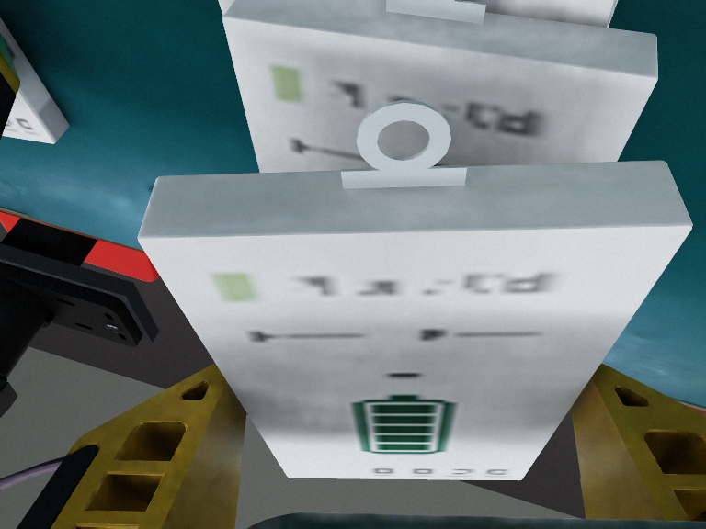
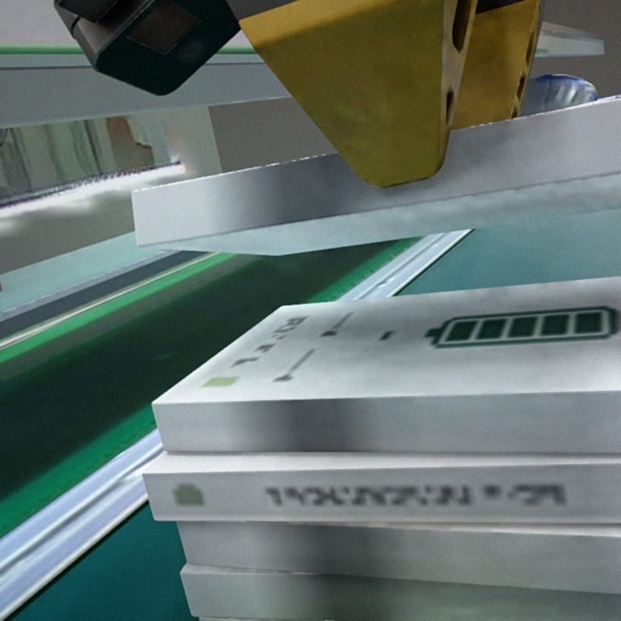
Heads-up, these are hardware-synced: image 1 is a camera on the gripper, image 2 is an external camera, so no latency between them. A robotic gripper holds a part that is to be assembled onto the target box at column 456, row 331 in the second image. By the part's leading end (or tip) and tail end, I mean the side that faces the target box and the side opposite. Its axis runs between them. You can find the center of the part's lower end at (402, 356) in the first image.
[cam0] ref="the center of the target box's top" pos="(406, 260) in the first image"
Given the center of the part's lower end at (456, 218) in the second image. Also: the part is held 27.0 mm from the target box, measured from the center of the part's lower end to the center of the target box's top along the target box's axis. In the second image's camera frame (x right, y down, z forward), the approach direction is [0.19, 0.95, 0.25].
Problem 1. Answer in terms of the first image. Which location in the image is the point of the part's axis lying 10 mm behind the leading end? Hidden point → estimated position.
(403, 394)

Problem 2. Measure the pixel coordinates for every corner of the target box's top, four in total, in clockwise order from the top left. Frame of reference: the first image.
(217, 14), (663, 76), (504, 388), (298, 336)

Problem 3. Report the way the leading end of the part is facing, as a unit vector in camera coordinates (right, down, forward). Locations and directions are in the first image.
[0.03, -0.82, 0.58]

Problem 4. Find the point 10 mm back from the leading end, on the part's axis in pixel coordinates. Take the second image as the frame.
(452, 177)

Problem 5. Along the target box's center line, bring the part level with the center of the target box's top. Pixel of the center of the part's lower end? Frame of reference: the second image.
(471, 323)

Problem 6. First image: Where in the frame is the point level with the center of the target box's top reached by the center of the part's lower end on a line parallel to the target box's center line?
(424, 270)

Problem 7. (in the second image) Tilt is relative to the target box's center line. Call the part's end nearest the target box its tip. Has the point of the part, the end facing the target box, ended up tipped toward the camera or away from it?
Toward the camera

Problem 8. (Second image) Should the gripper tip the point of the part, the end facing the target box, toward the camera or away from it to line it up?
Away from it

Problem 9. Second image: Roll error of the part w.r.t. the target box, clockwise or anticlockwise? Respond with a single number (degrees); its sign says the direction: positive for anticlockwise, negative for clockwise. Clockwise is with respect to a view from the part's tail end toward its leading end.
2

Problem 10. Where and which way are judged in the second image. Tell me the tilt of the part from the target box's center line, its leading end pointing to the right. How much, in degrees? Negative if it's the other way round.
-2

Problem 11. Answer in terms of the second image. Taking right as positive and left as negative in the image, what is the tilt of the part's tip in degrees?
-2°

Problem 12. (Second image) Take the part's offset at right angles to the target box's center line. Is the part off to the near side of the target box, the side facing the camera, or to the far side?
far

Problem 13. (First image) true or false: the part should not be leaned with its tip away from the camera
true

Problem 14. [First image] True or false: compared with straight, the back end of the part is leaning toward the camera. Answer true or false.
true
